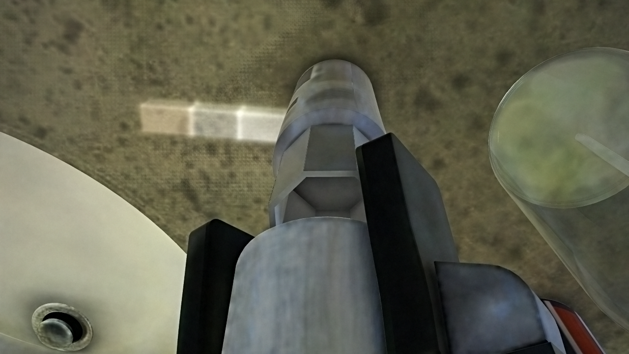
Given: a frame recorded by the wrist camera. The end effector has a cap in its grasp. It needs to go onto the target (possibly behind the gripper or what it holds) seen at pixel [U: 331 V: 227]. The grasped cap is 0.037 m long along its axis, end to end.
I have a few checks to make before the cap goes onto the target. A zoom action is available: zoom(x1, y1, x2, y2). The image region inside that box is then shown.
zoom(160, 24, 490, 354)
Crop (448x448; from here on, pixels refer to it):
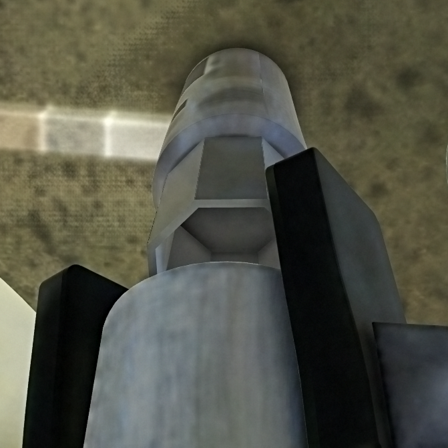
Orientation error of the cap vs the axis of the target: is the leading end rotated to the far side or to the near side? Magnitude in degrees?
20.5° to the near side
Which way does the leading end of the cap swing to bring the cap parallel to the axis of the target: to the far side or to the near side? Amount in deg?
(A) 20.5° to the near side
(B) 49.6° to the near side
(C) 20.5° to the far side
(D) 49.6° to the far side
C
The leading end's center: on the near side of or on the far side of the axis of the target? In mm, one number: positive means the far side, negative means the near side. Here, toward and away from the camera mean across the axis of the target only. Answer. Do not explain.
0.2
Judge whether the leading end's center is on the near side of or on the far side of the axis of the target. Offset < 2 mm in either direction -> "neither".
neither
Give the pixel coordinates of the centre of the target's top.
(232, 276)
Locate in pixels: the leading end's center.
(227, 332)
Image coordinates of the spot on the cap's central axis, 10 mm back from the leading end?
(225, 395)
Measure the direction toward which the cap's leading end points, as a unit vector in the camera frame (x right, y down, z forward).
[0.05, -0.70, 0.71]
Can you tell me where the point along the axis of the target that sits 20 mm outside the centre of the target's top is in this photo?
(230, 349)
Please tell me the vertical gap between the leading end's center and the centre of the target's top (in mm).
15.8
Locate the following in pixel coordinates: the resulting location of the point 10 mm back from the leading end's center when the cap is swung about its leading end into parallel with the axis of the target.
(226, 377)
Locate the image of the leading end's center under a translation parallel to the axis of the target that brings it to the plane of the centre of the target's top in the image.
(229, 277)
